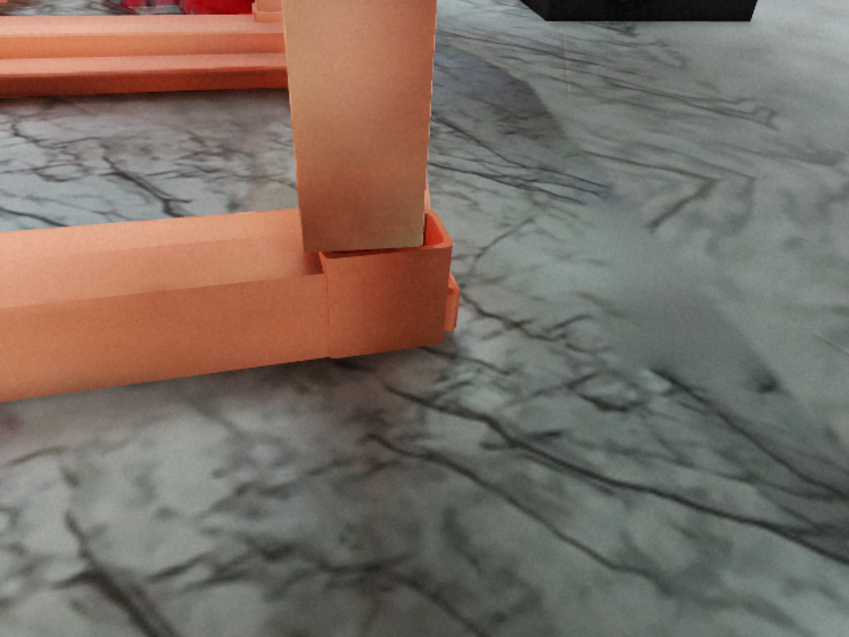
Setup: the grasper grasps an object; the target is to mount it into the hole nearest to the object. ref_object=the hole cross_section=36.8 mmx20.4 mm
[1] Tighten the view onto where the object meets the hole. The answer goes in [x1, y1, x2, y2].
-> [140, 0, 570, 430]
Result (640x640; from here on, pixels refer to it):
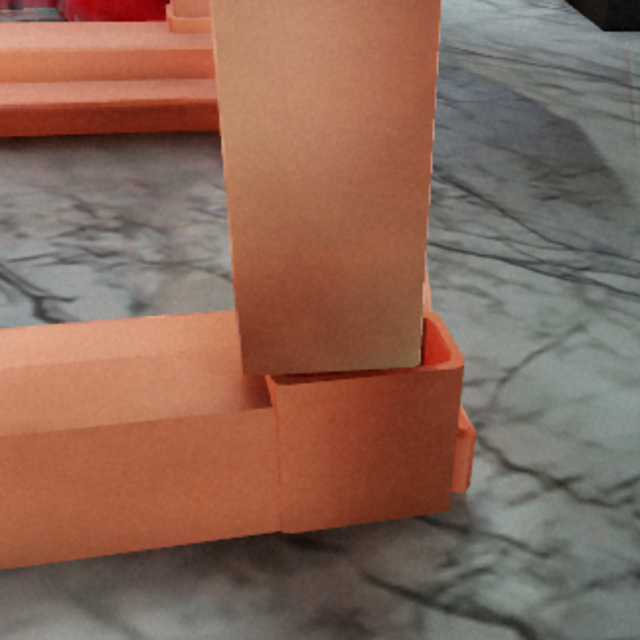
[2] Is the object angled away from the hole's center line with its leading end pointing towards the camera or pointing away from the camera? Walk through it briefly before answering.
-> If it were straight, the object would be seen about 59° from end-on
It's seen about 57° from end-on
Its upper end leans 59 - 57 = 2° towards the camera, so its leading end points away from the camera
Answer: Away
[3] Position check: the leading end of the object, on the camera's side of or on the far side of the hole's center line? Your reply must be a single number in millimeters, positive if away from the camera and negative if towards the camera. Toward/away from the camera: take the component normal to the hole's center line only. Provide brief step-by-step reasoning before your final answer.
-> Leading end at (327, 344), hole at (360, 345)
Gap along the axis ≈ 2.3 mm
Pushed straight in, it lands at (327, 353)
Its miss has a component of 8.7 px towards the camera
Scale that way ≈ 2.53 px/mm
Offset = 8.7 / 2.53 = 3.4 mm
Answer: -3.4
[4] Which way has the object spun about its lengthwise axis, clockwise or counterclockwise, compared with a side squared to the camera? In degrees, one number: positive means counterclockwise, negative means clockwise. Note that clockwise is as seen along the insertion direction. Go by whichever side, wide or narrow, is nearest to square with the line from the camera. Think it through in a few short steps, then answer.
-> Across its leading end, its midline runs from (239, 348) to (413, 339)
Square to the camera, that would run from (239, 344) to (414, 344)
So it's rolled about 5° counterclockwise
Answer: 5
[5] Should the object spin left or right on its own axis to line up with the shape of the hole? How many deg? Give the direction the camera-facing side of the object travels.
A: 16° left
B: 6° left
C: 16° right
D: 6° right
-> D
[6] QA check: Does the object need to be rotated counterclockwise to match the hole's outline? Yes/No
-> Yes
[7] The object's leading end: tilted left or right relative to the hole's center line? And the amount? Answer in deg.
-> 1° right
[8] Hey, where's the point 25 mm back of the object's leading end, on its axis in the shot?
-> (326, 232)
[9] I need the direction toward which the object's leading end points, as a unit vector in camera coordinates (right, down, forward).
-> [-0.05, 0.76, 0.65]
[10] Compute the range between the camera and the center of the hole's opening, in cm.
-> 20.8 cm
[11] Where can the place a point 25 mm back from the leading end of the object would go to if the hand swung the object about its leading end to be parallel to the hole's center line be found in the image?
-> (327, 230)
